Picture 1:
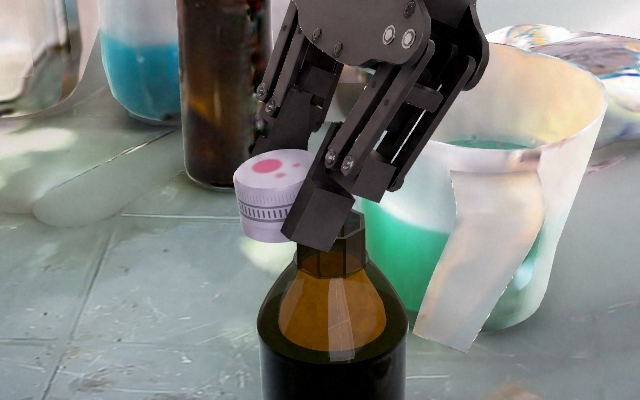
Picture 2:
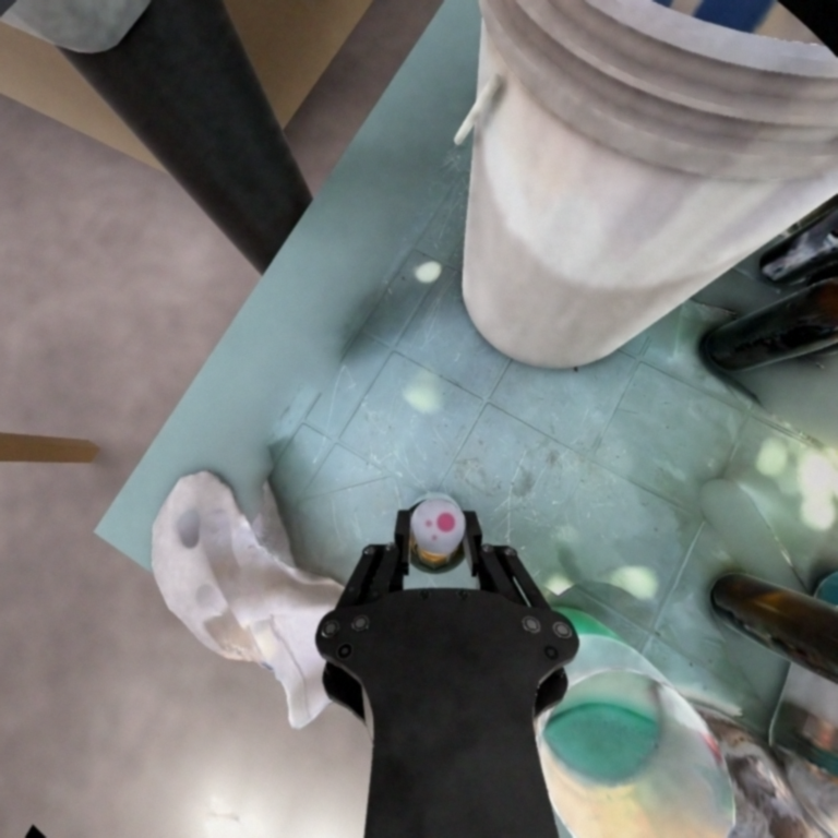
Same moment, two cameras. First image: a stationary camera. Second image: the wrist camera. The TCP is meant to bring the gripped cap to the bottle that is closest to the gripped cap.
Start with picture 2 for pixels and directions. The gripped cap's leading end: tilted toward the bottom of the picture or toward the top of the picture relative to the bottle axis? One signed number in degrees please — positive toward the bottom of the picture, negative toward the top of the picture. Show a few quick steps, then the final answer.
Leading end at [436, 524]
10 mm back along its center line: [437, 525]
If it were straight, that would be at [436, 527]
The difference has a component of 2.1 px toward the top of the picture
At about 1.92 px/mm, that's 2.1 / 1.92 = 1.1 mm
Its back end leans asin(1.1 / 10) = 6° that way, so its leading end points toward the bottom of the picture
Final answer: 6
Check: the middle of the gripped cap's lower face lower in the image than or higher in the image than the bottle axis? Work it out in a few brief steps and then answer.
Leading end at [436, 524], bottle at [434, 549]
Gap along the axis ≈ 3.8 mm
Pushed straight on, it lands at [436, 523]
Its miss has a component of 26.4 px toward the top of the picture
Scale that way ≈ 1.8 px/mm
Offset = 26.4 / 1.8 = 14.7 mm
Final answer: Higher
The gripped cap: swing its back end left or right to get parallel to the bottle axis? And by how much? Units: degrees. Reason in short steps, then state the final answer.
Leading end at [436, 524]
10 mm back along its center line: [437, 525]
If it were straight, that would be at [436, 527]
The difference has a component of 1.3 px right
At about 1.85 px/mm, that's 1.3 / 1.85 = 0.7 mm
Its back end leans asin(0.7 / 10) = 4° that way, so its leading end points left
Final answer: 4° left
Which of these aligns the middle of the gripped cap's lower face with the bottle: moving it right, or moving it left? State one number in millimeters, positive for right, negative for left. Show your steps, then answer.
Leading end at [436, 524], bottle at [434, 549]
Gap along the axis ≈ 3.8 mm
Pushed straight on, it lands at [436, 523]
Its miss has a component of 2.0 px right
Scale that way ≈ 1.72 px/mm
Offset = 2.0 / 1.72 = 1.2 mm
Final answer: -1.2
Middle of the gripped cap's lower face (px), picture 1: [287, 219]
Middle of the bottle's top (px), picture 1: [330, 221]
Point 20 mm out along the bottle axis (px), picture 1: [329, 166]
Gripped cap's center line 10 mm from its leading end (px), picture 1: [282, 192]
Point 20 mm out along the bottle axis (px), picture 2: [434, 559]
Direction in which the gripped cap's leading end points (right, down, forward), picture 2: [-0.01, 0.27, 0.96]
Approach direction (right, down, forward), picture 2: [0.06, 0.16, 0.99]
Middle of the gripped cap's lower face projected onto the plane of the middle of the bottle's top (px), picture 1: [287, 230]
